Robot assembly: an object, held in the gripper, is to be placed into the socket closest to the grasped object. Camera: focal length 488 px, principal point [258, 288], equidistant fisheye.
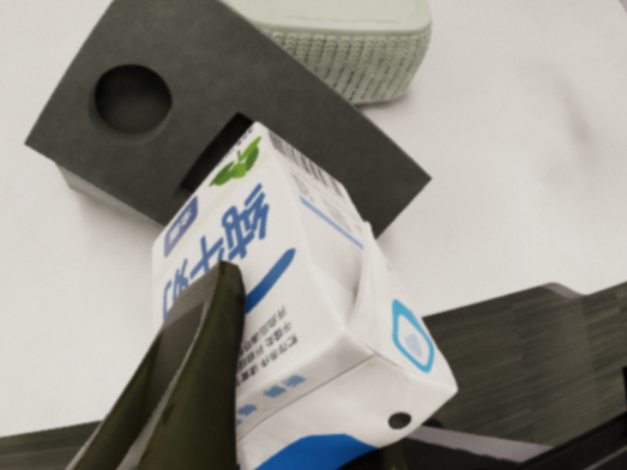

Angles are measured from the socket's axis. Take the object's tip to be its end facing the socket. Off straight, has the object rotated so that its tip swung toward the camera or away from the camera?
Toward the camera

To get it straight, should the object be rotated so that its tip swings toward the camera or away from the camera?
Away from the camera

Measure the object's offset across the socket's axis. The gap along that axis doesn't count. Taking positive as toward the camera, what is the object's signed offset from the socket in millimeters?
+25.9 mm

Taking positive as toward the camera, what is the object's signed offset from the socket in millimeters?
+25.9 mm

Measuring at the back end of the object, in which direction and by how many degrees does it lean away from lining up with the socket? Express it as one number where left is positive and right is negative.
+3°
